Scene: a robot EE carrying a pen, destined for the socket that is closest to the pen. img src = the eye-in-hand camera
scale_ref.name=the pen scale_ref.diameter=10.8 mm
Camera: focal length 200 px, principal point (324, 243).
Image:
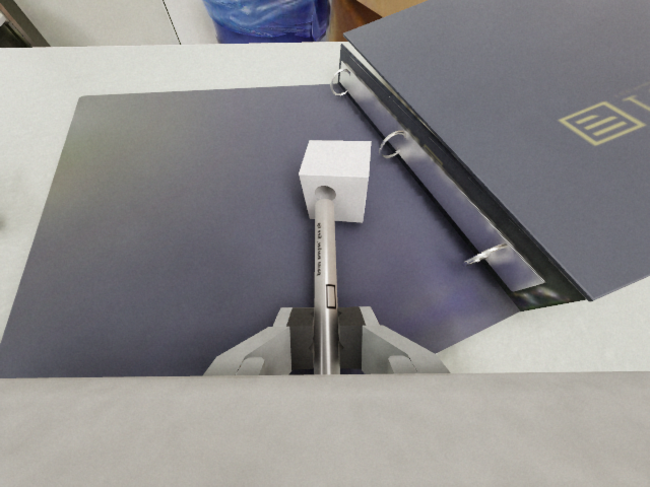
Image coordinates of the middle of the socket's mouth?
(325, 193)

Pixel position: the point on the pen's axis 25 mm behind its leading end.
(325, 242)

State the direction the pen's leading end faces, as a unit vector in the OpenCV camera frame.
[-0.01, -0.90, 0.44]

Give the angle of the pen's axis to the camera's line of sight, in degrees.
53

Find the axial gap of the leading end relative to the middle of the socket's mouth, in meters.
0.006

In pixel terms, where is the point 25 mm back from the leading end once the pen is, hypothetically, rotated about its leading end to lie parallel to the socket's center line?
(317, 239)

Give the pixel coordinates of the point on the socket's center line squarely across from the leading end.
(323, 200)

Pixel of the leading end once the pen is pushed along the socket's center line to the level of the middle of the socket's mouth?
(326, 196)

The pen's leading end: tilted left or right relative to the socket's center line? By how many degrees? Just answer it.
10 degrees left

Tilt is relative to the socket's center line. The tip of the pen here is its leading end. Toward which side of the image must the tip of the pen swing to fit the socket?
Right

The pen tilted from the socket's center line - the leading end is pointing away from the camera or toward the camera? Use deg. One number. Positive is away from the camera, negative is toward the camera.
-3

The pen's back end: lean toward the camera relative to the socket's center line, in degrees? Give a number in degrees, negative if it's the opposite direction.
-3
